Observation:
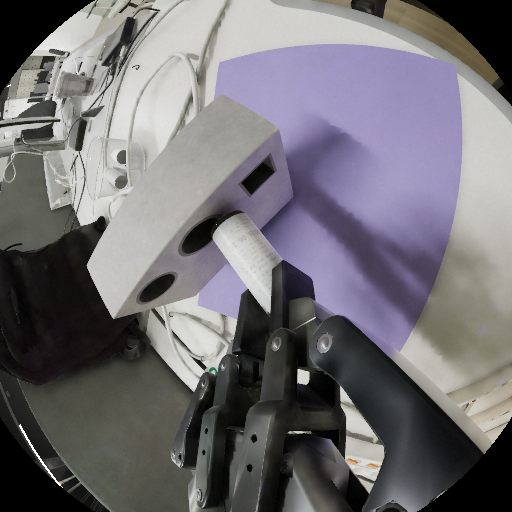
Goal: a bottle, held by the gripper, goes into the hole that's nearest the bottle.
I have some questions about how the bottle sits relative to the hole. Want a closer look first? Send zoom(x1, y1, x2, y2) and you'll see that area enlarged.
zoom(160, 140, 330, 310)
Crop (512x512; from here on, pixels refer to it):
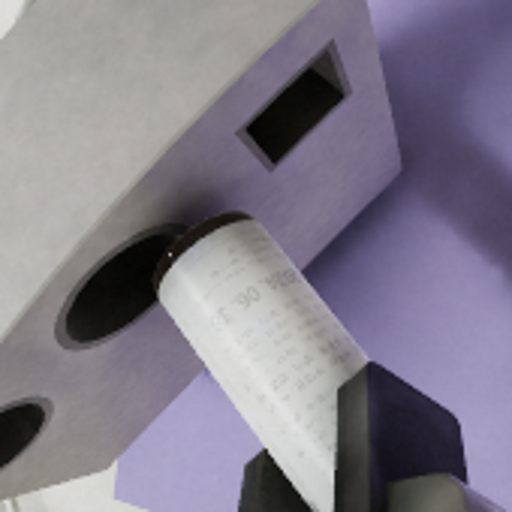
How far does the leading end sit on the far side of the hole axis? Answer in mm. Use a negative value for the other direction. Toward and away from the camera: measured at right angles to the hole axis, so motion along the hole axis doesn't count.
3
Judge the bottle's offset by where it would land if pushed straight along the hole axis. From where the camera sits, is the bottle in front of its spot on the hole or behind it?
behind
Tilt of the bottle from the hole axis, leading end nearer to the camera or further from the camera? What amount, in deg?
Further, 2.0°
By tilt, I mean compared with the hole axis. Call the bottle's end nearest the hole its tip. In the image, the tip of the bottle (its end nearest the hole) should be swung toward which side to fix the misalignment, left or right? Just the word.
left
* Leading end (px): [201, 250]
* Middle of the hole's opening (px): [127, 289]
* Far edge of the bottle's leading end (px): [214, 269]
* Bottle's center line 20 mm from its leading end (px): [261, 330]
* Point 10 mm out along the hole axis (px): [159, 327]
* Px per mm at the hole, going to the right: 5.3
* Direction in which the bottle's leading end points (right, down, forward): [-0.59, -0.77, 0.22]
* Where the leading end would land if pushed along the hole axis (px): [191, 239]
